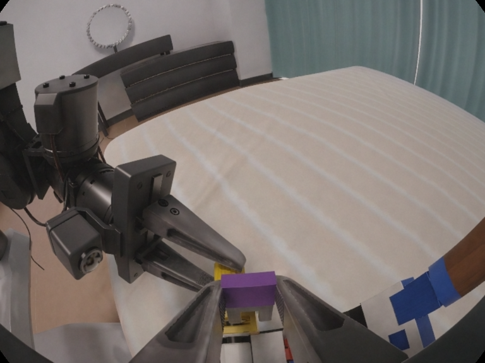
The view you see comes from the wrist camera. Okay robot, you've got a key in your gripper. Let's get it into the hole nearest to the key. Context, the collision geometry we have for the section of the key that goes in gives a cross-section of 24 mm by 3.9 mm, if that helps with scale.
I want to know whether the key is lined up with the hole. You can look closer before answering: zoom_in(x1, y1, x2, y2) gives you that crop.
zoom_in(180, 233, 310, 363)
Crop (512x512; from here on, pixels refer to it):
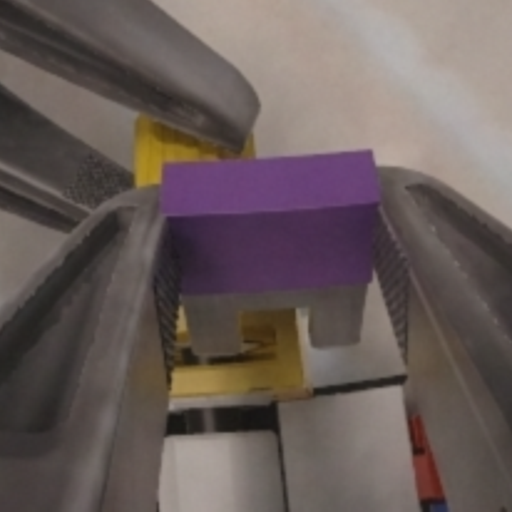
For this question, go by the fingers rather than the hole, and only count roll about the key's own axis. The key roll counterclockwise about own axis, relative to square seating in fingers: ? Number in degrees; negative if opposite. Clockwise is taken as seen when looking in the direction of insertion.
0
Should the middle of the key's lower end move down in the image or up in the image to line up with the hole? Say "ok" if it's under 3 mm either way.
ok
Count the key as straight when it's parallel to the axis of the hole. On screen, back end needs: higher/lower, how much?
Lower, 18°
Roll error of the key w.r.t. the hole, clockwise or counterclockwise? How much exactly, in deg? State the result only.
1° clockwise
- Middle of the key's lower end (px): [275, 348]
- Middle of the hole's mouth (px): [193, 351]
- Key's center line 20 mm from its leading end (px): [273, 284]
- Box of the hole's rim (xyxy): [114, 324, 277, 373]
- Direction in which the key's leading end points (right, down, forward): [0.04, 0.91, 0.41]
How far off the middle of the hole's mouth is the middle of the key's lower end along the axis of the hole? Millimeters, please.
Hard to tell from nearly end-on: roughly 0 to 14 mm. A side view would help.
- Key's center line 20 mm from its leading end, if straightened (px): [261, 328]
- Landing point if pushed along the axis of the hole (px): [277, 350]
